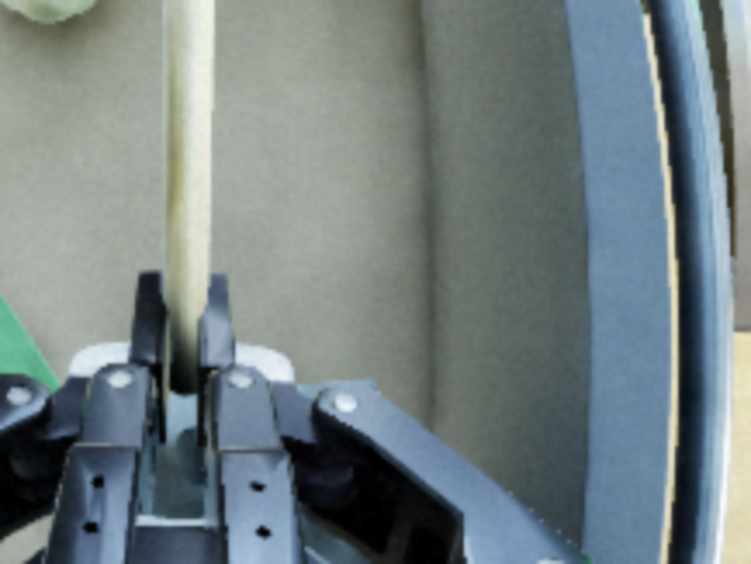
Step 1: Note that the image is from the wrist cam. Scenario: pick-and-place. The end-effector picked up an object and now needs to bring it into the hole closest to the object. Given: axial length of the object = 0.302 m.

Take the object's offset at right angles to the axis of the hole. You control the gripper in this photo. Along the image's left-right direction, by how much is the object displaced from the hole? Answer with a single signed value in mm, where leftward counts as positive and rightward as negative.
+2.3 mm

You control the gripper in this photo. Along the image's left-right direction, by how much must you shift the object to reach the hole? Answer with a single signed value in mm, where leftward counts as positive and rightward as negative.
-2.3 mm

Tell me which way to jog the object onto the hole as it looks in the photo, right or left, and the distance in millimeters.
Right, 2.3 millimeters

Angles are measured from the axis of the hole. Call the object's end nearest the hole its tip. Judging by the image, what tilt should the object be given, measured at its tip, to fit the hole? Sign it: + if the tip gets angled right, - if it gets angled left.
4°

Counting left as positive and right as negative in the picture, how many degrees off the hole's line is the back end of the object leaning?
-4°

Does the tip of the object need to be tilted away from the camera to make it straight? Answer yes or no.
yes

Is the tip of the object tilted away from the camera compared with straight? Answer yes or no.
no
